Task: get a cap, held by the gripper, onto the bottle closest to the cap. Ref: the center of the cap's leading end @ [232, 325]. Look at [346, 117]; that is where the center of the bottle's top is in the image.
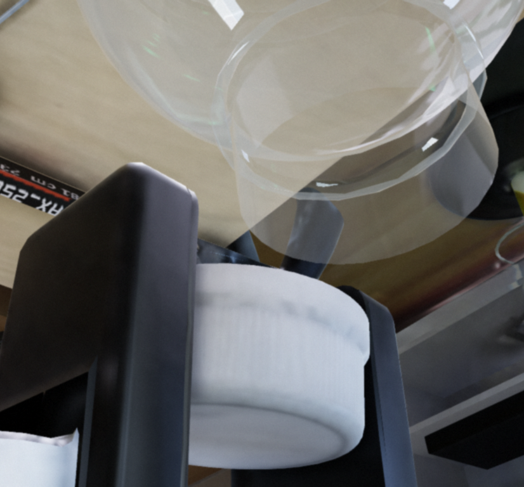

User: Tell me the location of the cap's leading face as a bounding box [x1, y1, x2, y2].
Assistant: [98, 261, 368, 371]

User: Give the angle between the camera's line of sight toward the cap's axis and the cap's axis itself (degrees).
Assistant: 67

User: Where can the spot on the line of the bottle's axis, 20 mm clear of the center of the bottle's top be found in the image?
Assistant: [387, 279]

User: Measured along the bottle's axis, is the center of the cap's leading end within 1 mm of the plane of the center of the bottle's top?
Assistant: No

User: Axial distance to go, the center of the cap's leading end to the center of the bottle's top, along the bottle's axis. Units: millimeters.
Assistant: 14 mm

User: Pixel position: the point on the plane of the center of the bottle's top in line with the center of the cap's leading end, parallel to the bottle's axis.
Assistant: [223, 224]

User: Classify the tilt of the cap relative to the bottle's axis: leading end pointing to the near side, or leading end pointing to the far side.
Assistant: Near side

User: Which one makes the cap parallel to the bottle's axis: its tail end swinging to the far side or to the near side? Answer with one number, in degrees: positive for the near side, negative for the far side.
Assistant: +7

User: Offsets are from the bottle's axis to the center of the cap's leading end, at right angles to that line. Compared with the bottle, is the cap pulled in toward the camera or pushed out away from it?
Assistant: Pushed out

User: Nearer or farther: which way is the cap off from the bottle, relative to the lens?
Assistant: Farther

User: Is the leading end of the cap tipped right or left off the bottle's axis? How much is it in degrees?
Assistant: 8 deg right

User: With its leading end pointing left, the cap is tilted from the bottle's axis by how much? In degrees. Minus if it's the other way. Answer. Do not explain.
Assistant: -8

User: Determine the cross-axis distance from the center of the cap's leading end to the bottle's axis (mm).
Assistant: 20
